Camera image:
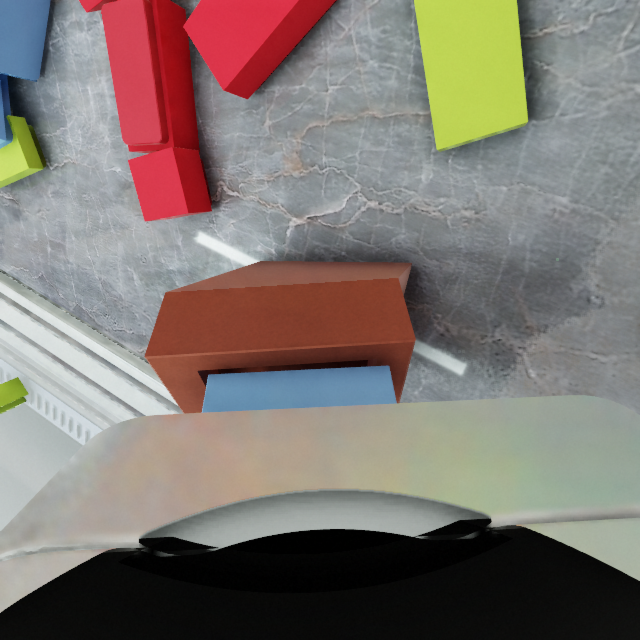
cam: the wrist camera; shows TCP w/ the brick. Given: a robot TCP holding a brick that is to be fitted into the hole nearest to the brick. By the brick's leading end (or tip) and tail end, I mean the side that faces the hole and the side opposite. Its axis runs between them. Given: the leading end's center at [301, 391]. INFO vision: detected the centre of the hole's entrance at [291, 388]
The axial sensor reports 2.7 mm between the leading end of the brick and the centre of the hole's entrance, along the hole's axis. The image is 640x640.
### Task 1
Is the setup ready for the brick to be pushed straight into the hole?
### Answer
Not yet. Shift the brick 3.8 mm to the left and 1.9 mm further from the camera. Then slide it straight in.
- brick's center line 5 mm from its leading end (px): [301, 403]
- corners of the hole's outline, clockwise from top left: [197, 370], [377, 359], [371, 403], [219, 412]
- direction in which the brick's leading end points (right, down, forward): [-0.05, -0.76, 0.64]
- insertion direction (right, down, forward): [-0.05, -0.75, 0.66]
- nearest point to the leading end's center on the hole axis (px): [291, 394]
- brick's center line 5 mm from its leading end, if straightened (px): [301, 403]
